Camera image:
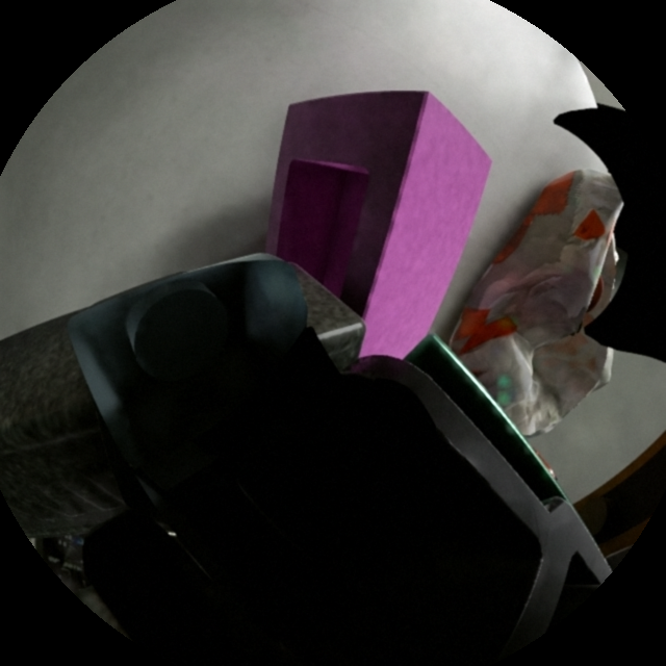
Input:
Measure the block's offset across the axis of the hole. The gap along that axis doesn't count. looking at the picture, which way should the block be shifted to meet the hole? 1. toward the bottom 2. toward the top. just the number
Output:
2
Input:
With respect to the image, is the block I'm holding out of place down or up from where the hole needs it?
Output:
down
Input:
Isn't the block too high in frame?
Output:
No
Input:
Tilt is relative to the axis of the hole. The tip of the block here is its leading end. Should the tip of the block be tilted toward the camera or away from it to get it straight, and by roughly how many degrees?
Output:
Away from the camera, 8°
